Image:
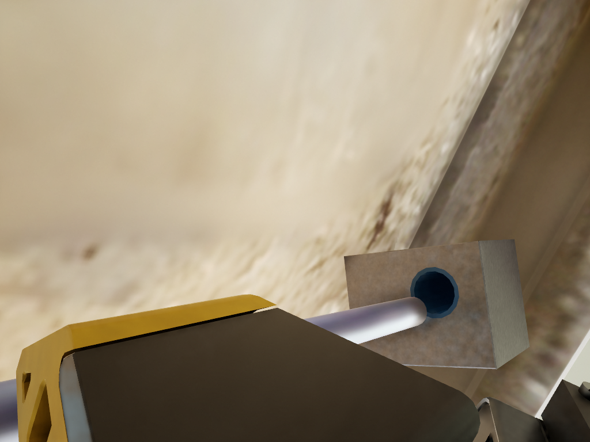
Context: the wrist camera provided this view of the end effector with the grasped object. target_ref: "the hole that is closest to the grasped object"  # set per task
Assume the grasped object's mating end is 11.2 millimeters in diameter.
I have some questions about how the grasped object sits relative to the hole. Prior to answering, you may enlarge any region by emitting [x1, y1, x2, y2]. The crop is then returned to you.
[370, 230, 520, 380]
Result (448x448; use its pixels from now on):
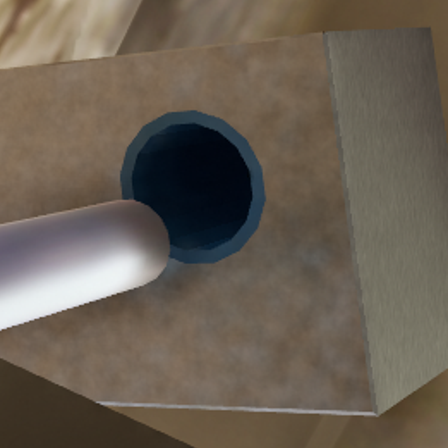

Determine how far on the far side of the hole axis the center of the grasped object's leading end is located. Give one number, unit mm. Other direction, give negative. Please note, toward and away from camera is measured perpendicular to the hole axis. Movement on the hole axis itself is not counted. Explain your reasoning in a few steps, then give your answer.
Leading end at (129, 242), hole at (190, 187)
Gap along the axis ≈ 1.7 mm
Pushed straight in, it lands at (135, 240)
Its miss has a component of 68.3 px further from the camera
Scale that way ≈ 7.01 px/mm
Offset = 68.3 / 7.01 = 9.7 mm
=> 9.7

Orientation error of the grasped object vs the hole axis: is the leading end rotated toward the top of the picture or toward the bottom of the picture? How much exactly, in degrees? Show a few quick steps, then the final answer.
Leading end at (129, 242)
20 mm back along its center line: (56, 261)
If it were straight, that would be at (58, 262)
The difference has a component of 1.4 px toward the top of the picture
At about 8.44 px/mm, that's 1.4 / 8.44 = 0.2 mm
Its rear end leans asin(0.2 / 20) = 1° that way, so its leading end points toward the bottom of the picture
=> Down, 1°

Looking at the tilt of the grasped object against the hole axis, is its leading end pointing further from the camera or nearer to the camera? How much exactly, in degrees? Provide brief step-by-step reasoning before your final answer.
If it were straight, the grasped object would be seen about 27° from end-on
It's seen about 27° from end-on
Its rear end leans 27 - 27 = 0°
=> 0°

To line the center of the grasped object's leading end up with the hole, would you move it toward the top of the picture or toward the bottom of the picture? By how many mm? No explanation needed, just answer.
Up, 4.9 mm

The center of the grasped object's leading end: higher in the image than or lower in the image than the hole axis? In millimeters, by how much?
Lower, 4.9 mm
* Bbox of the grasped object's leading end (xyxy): [91, 199, 169, 285]
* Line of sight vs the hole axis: 24°
